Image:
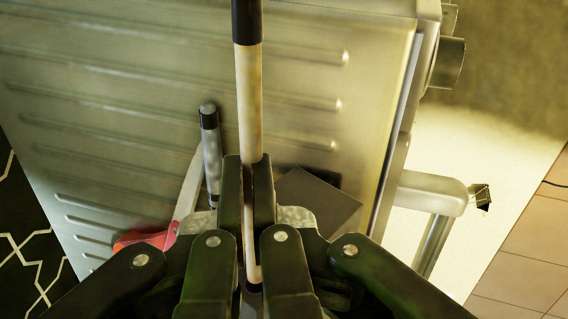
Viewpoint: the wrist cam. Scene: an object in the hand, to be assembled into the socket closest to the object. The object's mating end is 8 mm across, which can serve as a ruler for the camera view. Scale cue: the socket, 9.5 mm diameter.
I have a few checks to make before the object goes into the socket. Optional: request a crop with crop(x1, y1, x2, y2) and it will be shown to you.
crop(210, 219, 310, 319)
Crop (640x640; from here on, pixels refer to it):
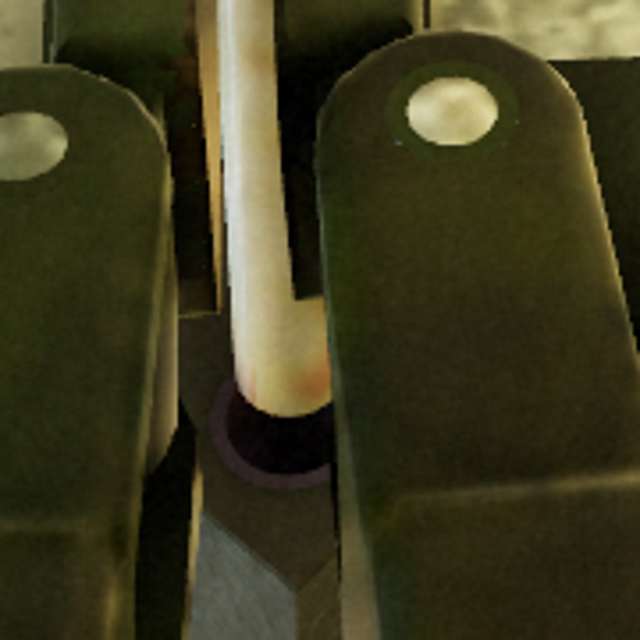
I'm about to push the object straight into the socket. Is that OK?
Yes. It's lined up and straight, so guide it straight in.
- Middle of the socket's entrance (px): (289, 419)
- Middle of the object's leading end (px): (290, 372)
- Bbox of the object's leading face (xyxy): [235, 327, 345, 419]
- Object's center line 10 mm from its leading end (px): (287, 285)
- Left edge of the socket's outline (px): (225, 421)
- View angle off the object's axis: 36 deg
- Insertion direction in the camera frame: [-0.04, 0.77, 0.63]
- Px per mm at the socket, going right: 13.5
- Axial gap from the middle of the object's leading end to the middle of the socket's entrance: 6.4 mm
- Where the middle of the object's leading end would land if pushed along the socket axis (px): (291, 422)
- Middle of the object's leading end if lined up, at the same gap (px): (288, 369)
